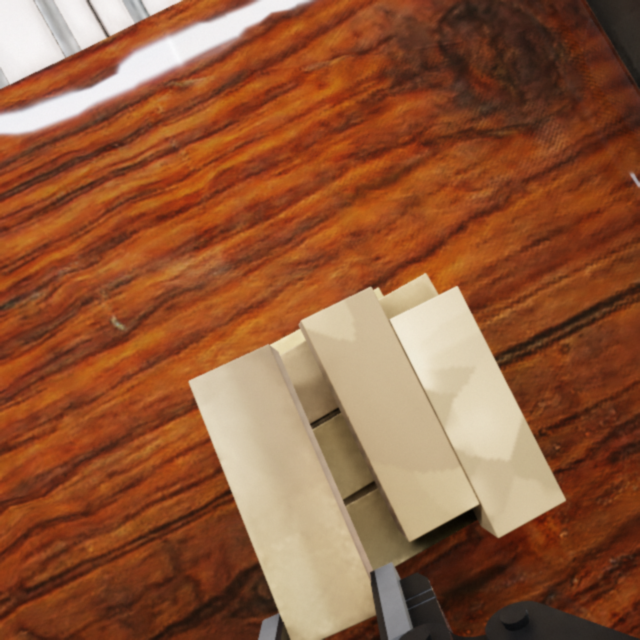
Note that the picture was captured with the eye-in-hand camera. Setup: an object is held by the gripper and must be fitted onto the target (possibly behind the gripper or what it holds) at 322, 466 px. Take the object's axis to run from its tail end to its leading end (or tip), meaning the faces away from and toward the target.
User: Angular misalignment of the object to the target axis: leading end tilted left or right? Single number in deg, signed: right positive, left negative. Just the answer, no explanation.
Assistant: 11

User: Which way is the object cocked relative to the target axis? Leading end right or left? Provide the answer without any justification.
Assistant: Right

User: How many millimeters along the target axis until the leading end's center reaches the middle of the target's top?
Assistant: Can't tell exactly when looking along the axis: about 5 to 25 mm. A side view would settle it.

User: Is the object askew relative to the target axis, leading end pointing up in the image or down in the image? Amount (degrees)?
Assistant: Down, 5°

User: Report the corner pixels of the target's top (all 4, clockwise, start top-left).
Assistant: (270, 446), (342, 414), (374, 486), (302, 520)

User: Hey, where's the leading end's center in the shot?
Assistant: (289, 485)

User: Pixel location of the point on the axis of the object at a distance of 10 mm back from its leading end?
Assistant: (284, 488)

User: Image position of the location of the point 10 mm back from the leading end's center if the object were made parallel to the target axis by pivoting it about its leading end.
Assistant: (291, 491)

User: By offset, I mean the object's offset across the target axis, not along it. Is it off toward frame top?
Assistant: No

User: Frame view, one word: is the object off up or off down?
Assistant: down

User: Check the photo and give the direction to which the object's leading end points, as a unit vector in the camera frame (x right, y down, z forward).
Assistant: [0.10, 0.18, 0.98]

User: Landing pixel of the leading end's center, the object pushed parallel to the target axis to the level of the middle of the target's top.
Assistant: (287, 473)

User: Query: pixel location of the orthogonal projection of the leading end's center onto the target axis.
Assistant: (329, 477)
